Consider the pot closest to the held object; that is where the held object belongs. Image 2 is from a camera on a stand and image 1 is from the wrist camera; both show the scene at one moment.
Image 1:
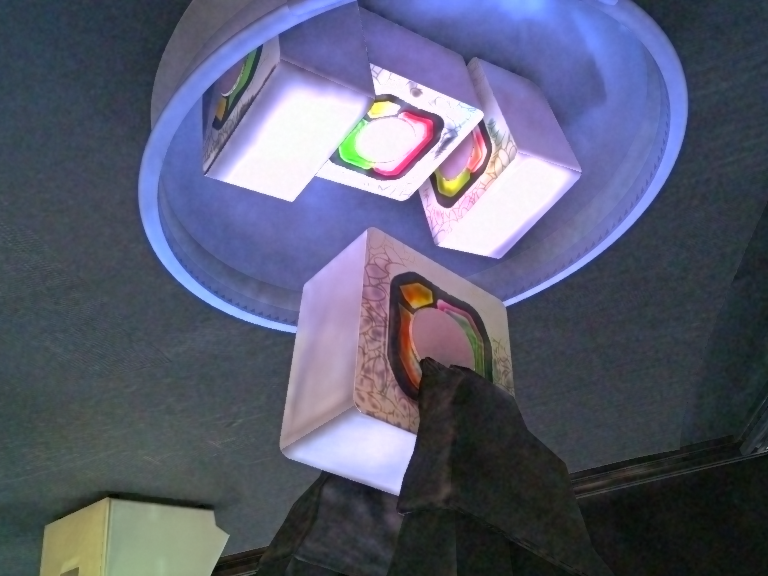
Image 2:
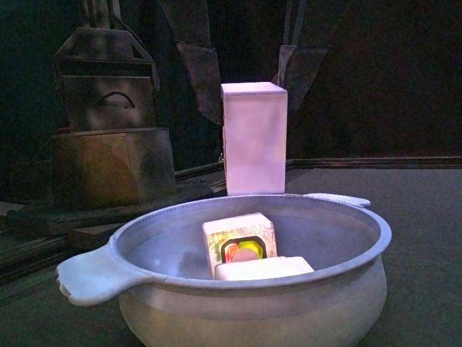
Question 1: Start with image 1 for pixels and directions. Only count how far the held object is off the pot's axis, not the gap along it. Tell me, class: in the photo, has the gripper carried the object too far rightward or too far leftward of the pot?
It has carried it too far leftward.
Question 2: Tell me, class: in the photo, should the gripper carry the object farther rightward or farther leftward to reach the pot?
It should carry it farther rightward.
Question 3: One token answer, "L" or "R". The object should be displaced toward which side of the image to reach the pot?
R
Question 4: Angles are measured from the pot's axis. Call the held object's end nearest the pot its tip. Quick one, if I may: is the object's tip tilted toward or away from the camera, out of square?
Away
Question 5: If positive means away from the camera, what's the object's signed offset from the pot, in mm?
-2.2 mm
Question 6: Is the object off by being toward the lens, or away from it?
Toward the lens, 2.2 mm.
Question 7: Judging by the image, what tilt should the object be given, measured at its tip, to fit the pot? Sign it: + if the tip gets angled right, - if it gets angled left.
-10°
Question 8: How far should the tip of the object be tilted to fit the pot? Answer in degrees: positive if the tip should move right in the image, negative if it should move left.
-10°
